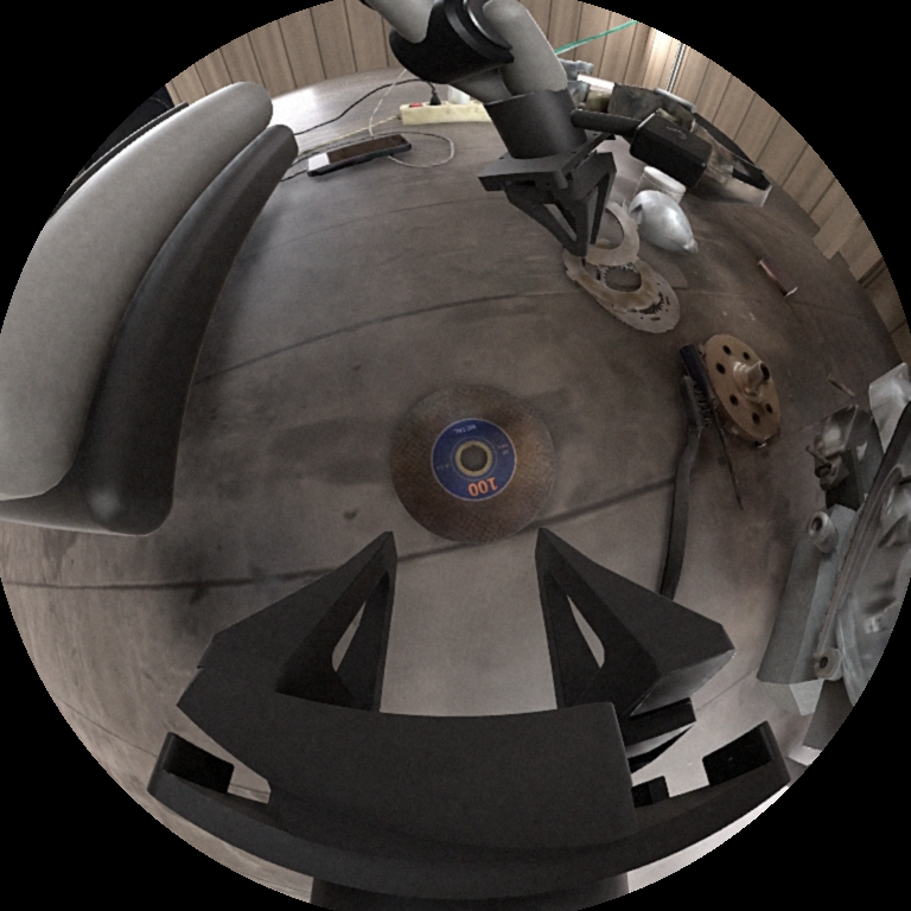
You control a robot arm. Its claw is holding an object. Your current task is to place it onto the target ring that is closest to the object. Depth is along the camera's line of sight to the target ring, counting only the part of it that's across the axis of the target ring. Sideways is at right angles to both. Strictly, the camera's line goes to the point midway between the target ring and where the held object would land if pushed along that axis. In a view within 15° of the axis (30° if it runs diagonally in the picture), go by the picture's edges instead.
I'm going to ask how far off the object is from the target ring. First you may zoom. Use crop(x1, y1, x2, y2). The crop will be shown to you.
crop(390, 140, 670, 420)
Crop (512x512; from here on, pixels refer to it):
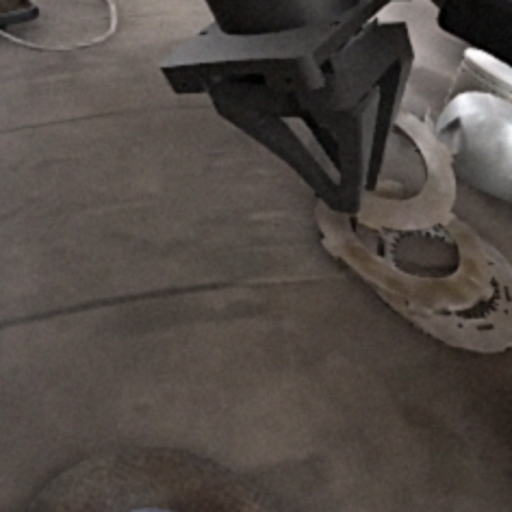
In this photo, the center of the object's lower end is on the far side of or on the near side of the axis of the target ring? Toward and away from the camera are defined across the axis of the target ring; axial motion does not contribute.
Far side
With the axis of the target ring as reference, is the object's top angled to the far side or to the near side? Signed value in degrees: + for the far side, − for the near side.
-16
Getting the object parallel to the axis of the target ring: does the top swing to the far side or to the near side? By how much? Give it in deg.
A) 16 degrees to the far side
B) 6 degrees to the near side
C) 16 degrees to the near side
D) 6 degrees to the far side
A
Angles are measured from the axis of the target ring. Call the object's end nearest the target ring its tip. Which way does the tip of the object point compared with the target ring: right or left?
Left
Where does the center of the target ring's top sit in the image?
[407, 235]
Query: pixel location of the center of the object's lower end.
[374, 154]
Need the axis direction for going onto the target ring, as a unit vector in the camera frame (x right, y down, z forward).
[0.02, 0.28, 0.96]
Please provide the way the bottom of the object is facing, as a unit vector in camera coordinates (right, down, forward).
[-0.05, -0.05, 1.00]
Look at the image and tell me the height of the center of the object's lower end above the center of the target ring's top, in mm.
22 mm
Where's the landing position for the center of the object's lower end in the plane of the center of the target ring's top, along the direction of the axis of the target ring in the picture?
[363, 185]
